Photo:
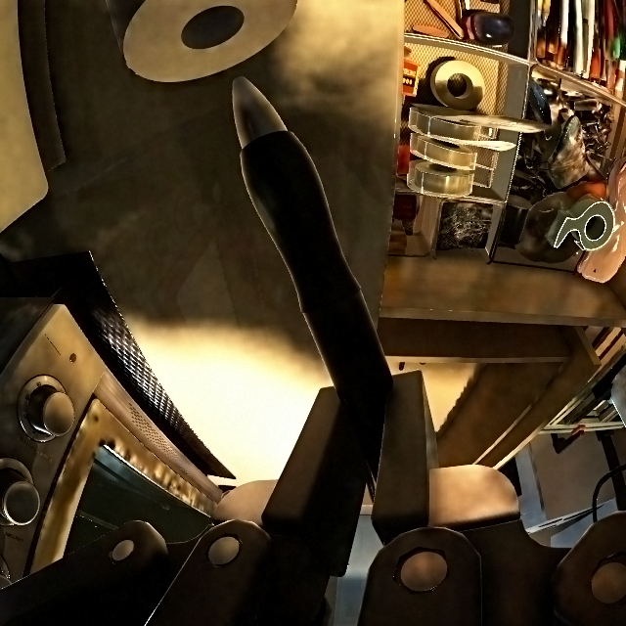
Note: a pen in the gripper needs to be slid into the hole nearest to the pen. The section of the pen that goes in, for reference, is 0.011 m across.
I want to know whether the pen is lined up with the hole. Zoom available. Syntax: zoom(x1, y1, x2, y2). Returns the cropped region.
zoom(130, 0, 460, 330)
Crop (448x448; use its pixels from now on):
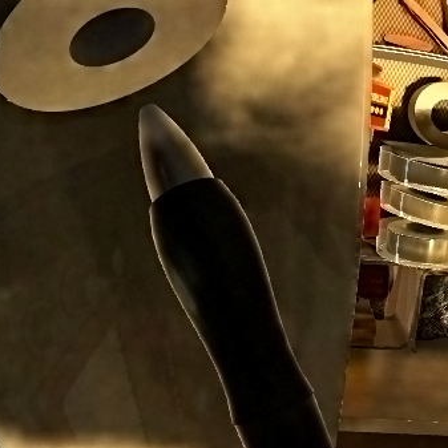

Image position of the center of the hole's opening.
[112, 38]

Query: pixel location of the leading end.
[147, 107]

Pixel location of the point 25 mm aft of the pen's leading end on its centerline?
[207, 250]

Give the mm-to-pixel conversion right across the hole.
6.6

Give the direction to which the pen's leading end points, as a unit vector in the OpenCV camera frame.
[-0.37, -0.91, -0.20]

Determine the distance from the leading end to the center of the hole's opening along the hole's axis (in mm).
14.4

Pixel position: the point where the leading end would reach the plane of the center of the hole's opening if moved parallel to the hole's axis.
[116, 45]

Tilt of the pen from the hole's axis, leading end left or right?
right

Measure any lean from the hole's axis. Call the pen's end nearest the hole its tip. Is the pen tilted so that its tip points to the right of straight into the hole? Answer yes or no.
yes

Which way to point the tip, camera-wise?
Toward the camera.

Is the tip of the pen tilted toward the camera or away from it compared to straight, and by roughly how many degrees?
Away from the camera, 3.2°

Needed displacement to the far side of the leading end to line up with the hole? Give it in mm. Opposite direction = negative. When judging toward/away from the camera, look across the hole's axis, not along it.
-2.2
